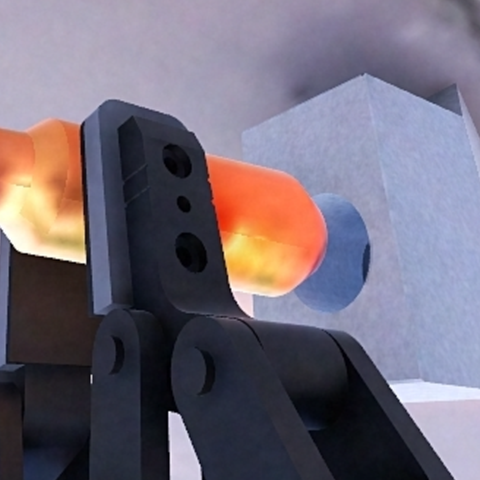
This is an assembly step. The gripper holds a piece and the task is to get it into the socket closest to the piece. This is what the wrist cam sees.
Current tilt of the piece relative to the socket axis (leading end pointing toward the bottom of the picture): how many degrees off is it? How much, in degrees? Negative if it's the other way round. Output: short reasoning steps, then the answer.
Leading end at (299, 237)
50 mm back along its center line: (131, 200)
If it were straight, that would be at (132, 195)
The difference has a component of 4.7 px toward the bottom of the picture
At about 4.94 px/mm, that's 4.7 / 4.94 = 1.0 mm
Its back end leans asin(1.0 / 50) = 1° that way, so its leading end points toward the top of the picture
So: -1
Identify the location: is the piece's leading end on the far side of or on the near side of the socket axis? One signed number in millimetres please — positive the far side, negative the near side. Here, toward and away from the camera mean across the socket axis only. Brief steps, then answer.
Leading end at (299, 237), socket at (324, 250)
Gap along the axis ≈ 21.3 mm
Pushed straight in, it lands at (357, 252)
Its miss has a component of 32.9 px to the near side
Scale that way ≈ 3.01 px/mm
Offset = 32.9 / 3.01 = 10.9 mm
So: -10.9
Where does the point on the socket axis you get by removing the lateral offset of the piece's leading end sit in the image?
(267, 237)
